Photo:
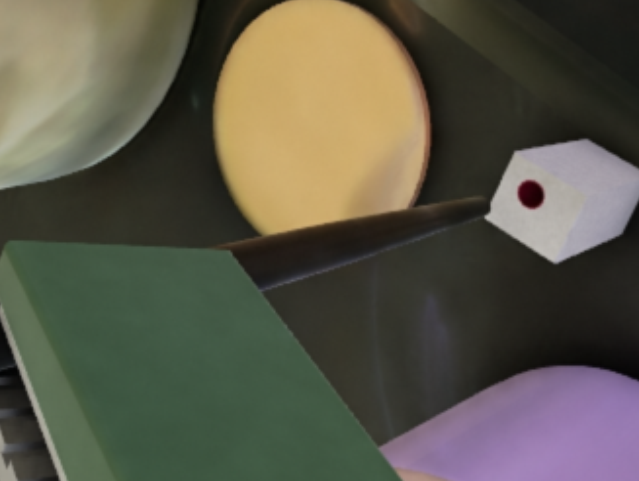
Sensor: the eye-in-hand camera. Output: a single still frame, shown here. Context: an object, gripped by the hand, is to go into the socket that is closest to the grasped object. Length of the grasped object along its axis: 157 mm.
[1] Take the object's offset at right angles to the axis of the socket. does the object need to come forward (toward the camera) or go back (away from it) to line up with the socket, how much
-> back, 6.4 mm
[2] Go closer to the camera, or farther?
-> Farther.
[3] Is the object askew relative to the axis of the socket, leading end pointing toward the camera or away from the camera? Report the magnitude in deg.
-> away, 0.4°
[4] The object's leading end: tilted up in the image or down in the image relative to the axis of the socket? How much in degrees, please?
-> down, 0.2°
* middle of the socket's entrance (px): [530, 194]
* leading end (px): [483, 205]
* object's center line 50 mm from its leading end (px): [319, 248]
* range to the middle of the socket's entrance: 21.1 cm
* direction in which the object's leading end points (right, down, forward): [0.47, -0.07, 0.88]
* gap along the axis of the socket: 33.6 mm
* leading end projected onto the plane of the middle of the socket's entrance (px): [555, 186]
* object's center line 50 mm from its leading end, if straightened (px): [317, 249]
